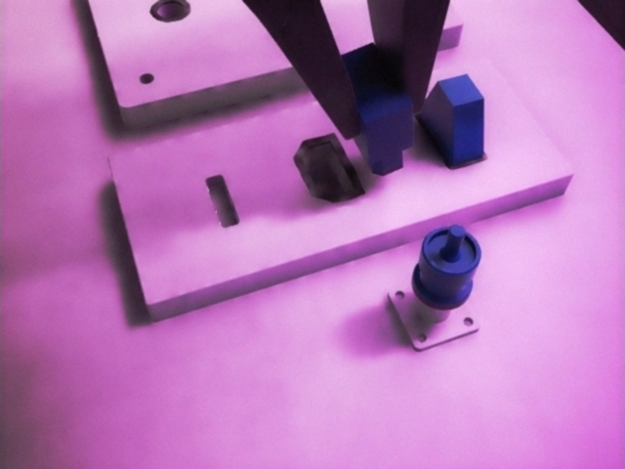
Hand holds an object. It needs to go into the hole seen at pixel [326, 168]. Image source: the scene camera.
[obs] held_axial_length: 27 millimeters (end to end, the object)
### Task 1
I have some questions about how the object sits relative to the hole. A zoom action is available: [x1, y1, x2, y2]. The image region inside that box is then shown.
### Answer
[270, 40, 480, 250]
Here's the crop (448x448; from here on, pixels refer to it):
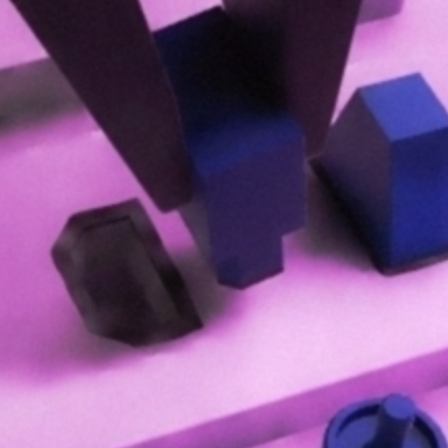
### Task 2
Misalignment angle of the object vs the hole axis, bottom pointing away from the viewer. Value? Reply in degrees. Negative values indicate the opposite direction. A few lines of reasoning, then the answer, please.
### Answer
If it were straight, the object would be seen about 42° from end-on
It's seen about 36° from end-on
Its tail end leans 42 - 36 = 6° toward the viewer, so its bottom points away from the viewer
So: 6
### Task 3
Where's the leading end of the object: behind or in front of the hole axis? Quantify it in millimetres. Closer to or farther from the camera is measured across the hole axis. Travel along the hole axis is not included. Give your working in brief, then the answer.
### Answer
Bottom at (226, 234), hole at (120, 274)
Gap along the axis ≈ 5.7 mm
Pushed straight in, it lands at (222, 264)
Its miss has a component of 16.8 px away from the viewer
Scale that way ≈ 6.06 px/mm
Offset = 16.8 / 6.06 = 2.8 mm
So: 2.8 mm behind
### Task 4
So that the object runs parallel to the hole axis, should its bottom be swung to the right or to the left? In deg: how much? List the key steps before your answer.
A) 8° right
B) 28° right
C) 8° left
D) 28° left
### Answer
Bottom at (226, 234)
20 mm back along its center line: (215, 128)
If it were straight, that would be at (240, 113)
The difference has a component of 23.8 px to the left
At about 8.98 px/mm, that's 23.8 / 8.98 = 2.7 mm
Its tail end leans asin(2.7 / 20) = 8° that way, so its bottom points to the right
So: C
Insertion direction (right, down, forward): [0.00, 0.57, 0.82]
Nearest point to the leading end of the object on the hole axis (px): (120, 244)
